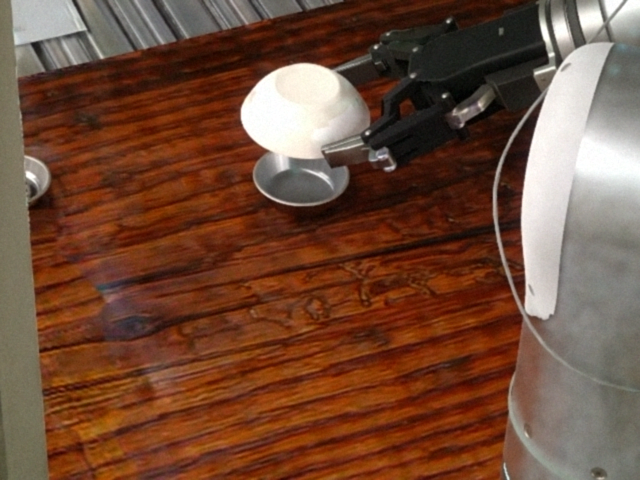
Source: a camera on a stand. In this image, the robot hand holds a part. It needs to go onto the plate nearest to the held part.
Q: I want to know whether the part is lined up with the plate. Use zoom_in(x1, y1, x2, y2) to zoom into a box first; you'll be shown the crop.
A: zoom_in(220, 50, 400, 230)
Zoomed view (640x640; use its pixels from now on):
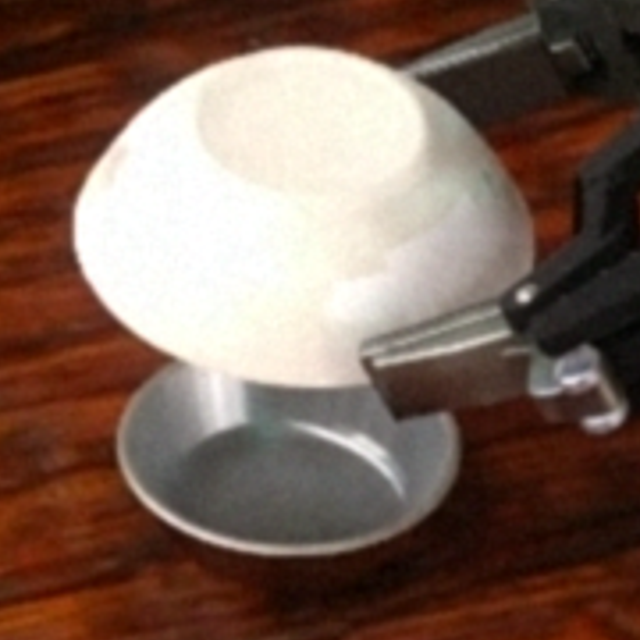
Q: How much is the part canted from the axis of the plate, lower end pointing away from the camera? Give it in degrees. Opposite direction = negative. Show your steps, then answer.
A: If it were straight, the part would be seen about 52° from end-on
It's seen about 50° from end-on
Its upper end leans 52 - 50 = 2° towards the camera, so its lower end points away from the camera
=> 2
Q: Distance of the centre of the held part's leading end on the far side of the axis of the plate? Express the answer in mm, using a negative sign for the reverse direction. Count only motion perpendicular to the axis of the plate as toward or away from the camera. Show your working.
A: Lower end at (304, 237), plate at (289, 441)
Gap along the axis ≈ 52.9 mm
Pushed straight on, it lands at (297, 426)
Its miss has a component of 14.9 px away from the camera
Scale that way ≈ 2.84 px/mm
Offset = 14.9 / 2.84 = 5.2 mm
=> 5.2
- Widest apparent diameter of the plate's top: 346 px
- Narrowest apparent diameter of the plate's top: 217 px
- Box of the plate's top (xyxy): [116, 333, 461, 551]
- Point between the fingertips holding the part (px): (334, 261)
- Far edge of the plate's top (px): (293, 333)
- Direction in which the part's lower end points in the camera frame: [-0.03, 0.72, 0.69]
